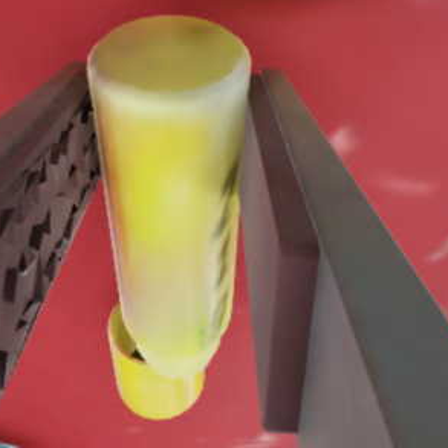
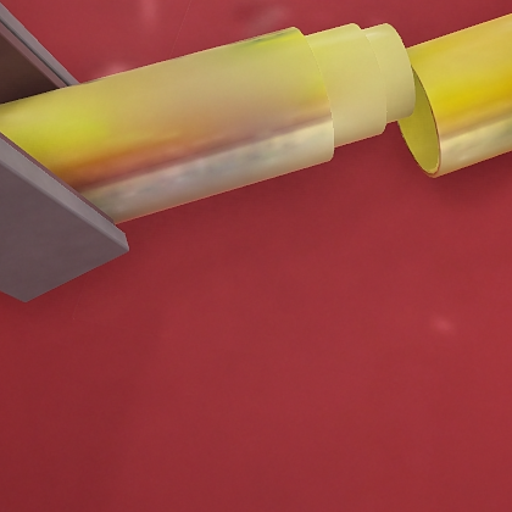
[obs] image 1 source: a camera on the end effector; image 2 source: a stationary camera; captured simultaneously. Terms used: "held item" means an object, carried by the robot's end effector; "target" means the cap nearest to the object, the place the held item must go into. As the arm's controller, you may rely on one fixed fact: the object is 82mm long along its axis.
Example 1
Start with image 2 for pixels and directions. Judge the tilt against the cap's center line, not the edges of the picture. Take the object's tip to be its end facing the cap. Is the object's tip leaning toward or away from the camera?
It's leaning away from the camera.
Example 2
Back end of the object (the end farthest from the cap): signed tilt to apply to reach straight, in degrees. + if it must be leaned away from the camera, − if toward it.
2°
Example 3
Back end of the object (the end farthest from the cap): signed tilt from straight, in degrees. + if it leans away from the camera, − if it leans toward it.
-2°
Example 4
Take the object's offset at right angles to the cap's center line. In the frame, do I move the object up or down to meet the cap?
down
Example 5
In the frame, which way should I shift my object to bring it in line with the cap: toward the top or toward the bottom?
bottom
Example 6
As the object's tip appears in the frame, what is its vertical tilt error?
Tip tilted down
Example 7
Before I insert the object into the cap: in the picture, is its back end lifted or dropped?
Lifted
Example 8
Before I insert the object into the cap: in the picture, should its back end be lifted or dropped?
Dropped
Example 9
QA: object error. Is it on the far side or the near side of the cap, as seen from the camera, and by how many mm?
Near side, 2.0 mm
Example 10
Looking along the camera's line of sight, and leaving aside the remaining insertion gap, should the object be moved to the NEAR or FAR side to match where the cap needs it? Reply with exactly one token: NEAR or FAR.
FAR
